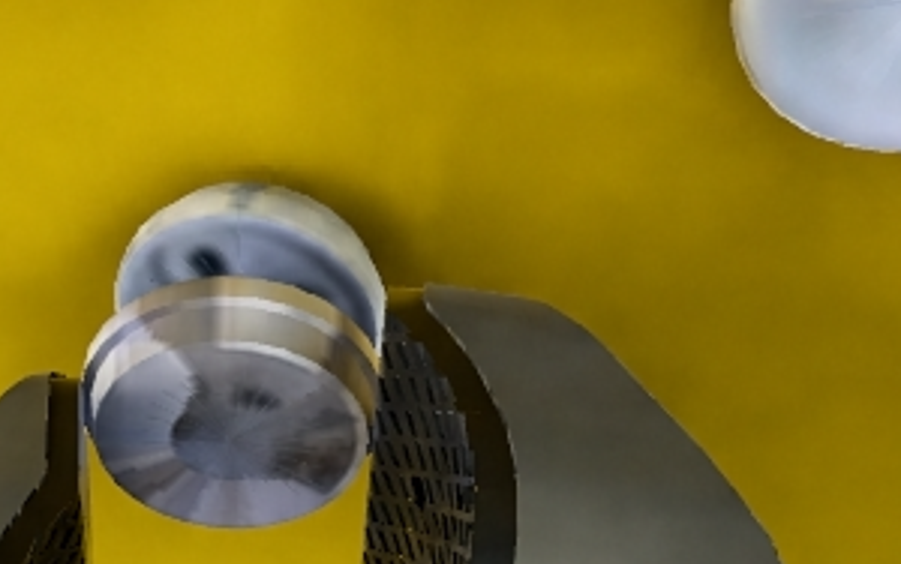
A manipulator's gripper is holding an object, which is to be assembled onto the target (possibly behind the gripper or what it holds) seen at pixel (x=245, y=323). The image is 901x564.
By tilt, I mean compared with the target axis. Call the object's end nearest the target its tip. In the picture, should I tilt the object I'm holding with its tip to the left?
No

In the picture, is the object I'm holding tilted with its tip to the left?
Yes

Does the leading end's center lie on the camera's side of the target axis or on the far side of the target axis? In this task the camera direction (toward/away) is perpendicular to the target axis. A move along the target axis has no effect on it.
Camera's side

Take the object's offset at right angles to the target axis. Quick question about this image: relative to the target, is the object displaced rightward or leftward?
It's displaced rightward.

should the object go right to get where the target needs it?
no
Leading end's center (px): [233, 386]
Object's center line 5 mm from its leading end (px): [230, 427]
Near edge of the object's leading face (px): [269, 275]
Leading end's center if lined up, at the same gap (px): [215, 415]
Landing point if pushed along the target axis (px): [262, 294]
